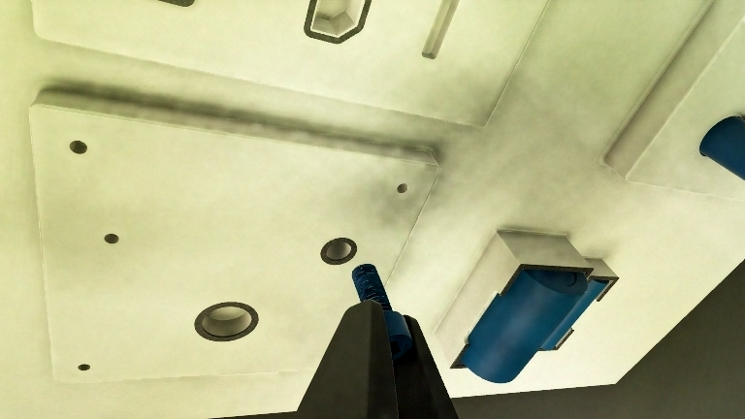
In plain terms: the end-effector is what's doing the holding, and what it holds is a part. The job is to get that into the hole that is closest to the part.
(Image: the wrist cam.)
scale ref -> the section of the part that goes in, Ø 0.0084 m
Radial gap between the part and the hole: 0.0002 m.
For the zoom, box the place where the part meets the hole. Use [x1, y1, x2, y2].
[280, 170, 430, 320]
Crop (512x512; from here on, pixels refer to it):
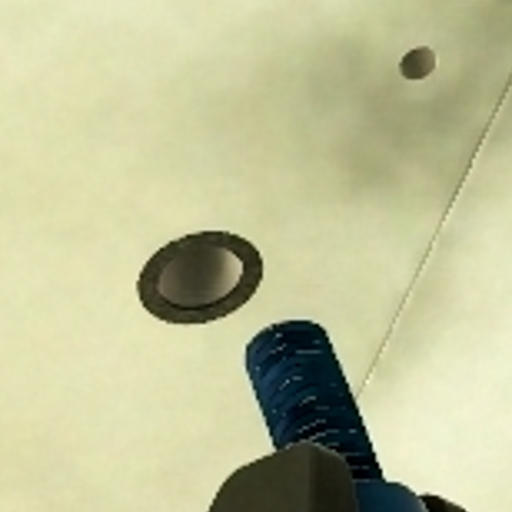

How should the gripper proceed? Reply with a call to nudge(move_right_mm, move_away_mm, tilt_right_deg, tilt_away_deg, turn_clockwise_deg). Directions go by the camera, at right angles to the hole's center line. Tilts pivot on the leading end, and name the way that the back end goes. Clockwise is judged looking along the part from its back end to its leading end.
nudge(-5.7, 4.2, 0, -1, 0)

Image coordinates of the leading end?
(285, 347)

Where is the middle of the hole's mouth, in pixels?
(200, 279)

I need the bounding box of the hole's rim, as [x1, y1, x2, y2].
[158, 247, 243, 310]

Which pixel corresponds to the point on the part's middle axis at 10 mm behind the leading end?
(314, 428)

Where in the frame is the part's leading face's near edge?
(276, 318)

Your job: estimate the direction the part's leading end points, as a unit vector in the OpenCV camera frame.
[-0.27, -0.62, 0.73]

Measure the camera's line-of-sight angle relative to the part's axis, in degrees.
50

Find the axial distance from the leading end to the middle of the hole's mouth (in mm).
15.9

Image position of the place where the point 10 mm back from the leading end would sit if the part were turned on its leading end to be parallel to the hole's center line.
(313, 428)

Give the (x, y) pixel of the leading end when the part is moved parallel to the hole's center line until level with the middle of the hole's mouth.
(245, 233)

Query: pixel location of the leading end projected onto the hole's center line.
(236, 394)
